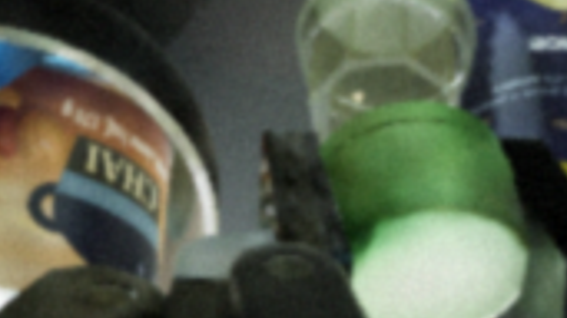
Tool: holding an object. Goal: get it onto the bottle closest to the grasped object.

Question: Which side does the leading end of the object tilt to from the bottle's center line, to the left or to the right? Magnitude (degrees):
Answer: Left, 7.8°

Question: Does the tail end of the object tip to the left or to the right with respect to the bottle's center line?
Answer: Right

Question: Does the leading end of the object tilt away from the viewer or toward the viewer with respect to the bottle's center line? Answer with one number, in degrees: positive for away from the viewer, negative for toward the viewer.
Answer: -5.9

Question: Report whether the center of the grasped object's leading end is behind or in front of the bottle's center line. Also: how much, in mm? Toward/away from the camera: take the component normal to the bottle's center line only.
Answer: Behind, 4.8 mm

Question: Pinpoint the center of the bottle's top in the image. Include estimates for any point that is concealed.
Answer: (384, 117)

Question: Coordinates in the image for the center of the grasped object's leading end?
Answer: (406, 171)

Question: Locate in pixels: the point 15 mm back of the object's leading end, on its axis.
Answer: (425, 259)

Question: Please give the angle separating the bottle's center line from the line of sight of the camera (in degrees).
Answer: 37.4°

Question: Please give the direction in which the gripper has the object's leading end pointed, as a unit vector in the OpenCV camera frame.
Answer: [0.00, -0.60, 0.80]

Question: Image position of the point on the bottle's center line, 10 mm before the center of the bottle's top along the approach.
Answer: (384, 165)

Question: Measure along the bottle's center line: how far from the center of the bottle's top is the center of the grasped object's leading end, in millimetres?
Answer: 5.2 mm

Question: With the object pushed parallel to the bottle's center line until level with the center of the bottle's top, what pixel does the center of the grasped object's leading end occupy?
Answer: (406, 145)
